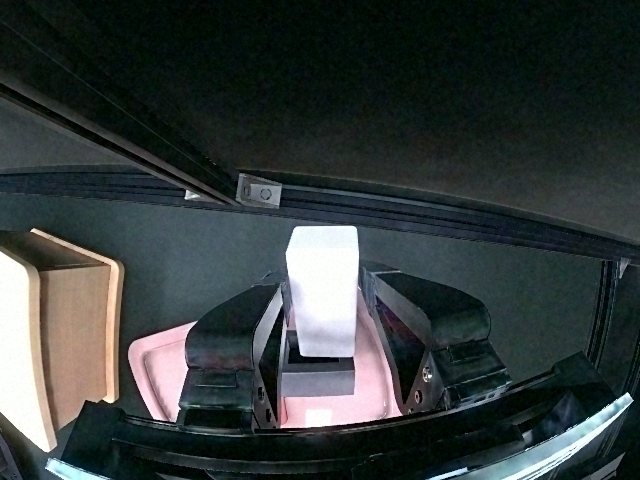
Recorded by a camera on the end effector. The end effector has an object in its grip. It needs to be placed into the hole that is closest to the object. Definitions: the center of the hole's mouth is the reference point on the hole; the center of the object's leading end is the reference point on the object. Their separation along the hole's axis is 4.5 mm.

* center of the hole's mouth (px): (312, 348)
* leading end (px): (328, 342)
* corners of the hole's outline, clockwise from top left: (287, 336), (337, 334), (340, 361), (284, 363)
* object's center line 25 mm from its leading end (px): (327, 313)
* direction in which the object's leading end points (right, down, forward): [0.05, 0.87, 0.49]
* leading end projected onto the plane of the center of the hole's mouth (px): (328, 347)
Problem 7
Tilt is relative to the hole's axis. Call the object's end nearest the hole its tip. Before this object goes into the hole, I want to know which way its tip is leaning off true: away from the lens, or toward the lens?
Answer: Away from the lens
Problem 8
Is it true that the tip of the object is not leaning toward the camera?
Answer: Yes
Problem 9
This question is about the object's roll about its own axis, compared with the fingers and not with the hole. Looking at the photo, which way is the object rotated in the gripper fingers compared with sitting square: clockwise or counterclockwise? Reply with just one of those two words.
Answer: clockwise
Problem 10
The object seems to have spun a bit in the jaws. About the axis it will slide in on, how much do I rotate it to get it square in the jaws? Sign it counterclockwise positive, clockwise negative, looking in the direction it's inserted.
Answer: 8.0°
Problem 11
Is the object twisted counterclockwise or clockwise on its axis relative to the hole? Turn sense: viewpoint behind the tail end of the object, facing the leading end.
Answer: clockwise
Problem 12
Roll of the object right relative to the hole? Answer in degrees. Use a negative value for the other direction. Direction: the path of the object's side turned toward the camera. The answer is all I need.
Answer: -5.2
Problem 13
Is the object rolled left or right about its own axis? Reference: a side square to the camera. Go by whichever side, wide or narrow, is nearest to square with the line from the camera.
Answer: left
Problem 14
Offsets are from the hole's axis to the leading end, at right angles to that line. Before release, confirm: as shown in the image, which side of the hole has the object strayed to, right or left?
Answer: Right
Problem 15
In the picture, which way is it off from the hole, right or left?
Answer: right
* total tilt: 7.2°
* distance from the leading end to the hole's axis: 9.8 mm
